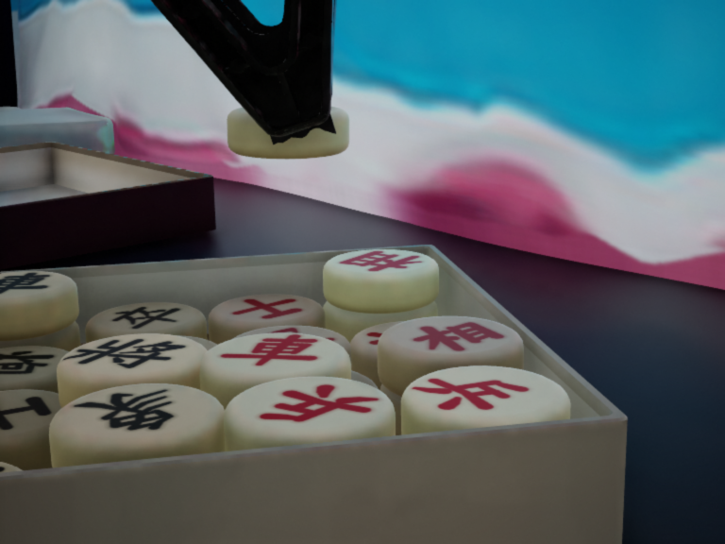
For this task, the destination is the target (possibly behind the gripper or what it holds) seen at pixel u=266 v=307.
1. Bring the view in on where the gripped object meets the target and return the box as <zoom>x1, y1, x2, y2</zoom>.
<zoom>160, 60, 490, 390</zoom>
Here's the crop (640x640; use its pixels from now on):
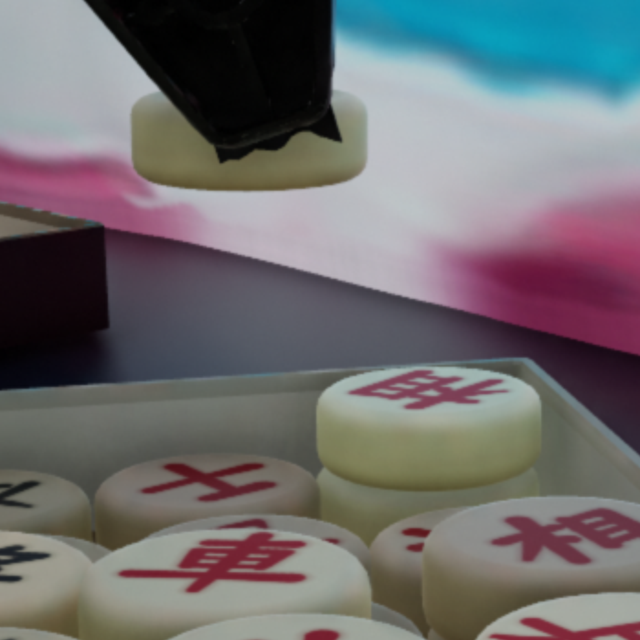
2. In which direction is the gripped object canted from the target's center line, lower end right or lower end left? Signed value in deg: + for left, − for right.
+1
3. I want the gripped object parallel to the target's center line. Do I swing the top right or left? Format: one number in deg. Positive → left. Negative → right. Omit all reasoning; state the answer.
+1
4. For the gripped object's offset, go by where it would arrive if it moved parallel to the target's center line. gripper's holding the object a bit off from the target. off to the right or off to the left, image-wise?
to the right
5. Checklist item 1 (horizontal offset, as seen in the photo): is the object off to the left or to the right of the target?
Right
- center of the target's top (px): x=207, y=480
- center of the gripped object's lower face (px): x=250, y=176
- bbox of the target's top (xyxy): [96, 450, 317, 512]
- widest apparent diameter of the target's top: 221 px
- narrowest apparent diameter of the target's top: 62 px
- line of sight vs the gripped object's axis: 82°
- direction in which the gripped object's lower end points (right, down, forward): [0.00, 0.97, 0.25]
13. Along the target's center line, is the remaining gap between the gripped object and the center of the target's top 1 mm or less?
no
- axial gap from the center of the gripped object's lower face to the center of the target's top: 35.6 mm
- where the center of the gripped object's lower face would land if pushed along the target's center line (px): x=260, y=479
